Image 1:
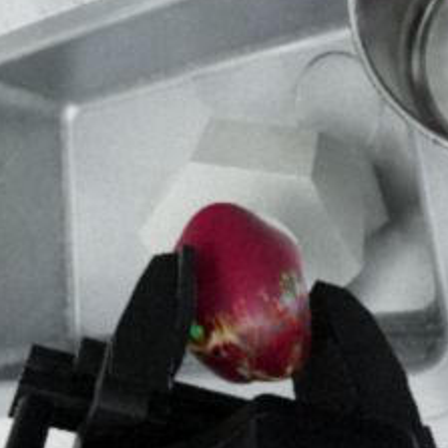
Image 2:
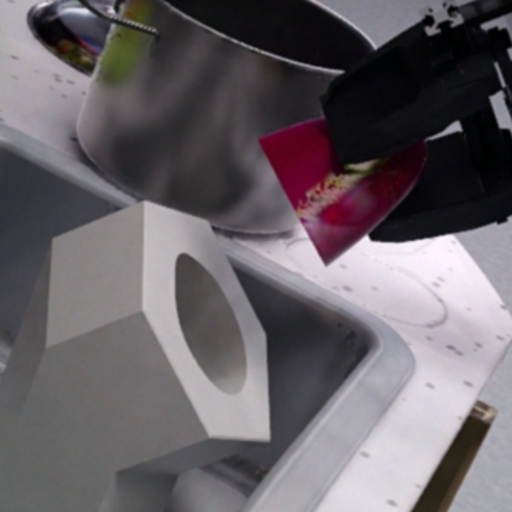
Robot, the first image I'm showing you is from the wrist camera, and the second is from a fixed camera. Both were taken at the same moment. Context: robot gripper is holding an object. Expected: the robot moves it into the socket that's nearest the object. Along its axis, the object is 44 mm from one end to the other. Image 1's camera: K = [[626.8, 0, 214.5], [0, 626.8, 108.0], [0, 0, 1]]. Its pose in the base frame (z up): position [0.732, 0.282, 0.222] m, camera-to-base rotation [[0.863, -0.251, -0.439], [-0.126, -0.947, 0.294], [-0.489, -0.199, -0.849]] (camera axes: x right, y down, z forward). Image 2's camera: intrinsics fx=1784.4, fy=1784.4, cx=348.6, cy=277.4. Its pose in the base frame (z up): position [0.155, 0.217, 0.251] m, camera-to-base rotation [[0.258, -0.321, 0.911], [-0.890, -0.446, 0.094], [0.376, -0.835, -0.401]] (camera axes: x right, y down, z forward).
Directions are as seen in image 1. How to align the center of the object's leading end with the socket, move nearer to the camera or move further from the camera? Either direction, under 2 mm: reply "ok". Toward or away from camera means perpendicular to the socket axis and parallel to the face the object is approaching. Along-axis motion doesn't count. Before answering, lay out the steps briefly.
Image 1: leading end at (234, 265), socket at (245, 252)
Image 2: leading end at (291, 203), socket at (210, 323)
Let g be the gap along the axis, d the offset away from image 1's camera, and s the offset to the right in image 1
s ≈ -2.5 mm
In image 1 it looks 4.5 mm out along the axis: 0.68 g + 0.74 d + 0.01 s = 4.5
In image 2 it looks 35.5 mm out along the axis: 0.92 g - 0.16 d + 0.35 s = 35.5
Solving: g = 35.0 mm, d = -26.1 mm
=> Further
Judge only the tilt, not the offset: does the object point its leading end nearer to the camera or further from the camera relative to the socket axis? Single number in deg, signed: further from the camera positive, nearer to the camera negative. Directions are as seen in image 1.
14
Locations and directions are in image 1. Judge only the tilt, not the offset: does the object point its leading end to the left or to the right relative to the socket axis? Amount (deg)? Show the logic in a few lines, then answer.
Leading end at (234, 265)
30 mm back along its center line: (242, 329)
If it were straight, that would be at (211, 344)
The difference has a component of 26.0 px to the right
At about 3.91 px/mm, that's 26.0 / 3.91 = 6.6 mm
Its tail end leans asin(6.6 / 30) = 13° that way, so its leading end points to the left
=> Left, 13°
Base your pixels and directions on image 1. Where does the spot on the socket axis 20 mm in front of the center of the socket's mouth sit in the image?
(235, 291)
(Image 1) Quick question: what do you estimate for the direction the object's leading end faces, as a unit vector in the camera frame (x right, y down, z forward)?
[-0.04, -0.31, 0.95]
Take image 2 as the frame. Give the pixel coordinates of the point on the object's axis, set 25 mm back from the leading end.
(365, 163)
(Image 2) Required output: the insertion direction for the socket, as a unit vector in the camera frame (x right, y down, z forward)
[-0.89, 0.34, 0.31]
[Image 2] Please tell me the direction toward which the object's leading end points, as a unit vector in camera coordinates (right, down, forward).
[-0.88, 0.47, 0.00]
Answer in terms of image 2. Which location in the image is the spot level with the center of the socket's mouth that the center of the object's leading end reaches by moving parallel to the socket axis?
(191, 243)
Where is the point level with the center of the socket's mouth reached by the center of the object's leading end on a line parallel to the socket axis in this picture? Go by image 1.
(254, 196)
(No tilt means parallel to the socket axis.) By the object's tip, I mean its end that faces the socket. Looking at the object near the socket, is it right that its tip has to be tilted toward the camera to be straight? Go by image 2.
No
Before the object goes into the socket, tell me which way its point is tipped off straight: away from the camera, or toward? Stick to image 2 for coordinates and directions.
Toward
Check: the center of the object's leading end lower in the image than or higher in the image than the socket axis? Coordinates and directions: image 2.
Higher
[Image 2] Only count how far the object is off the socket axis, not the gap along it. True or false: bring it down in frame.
True
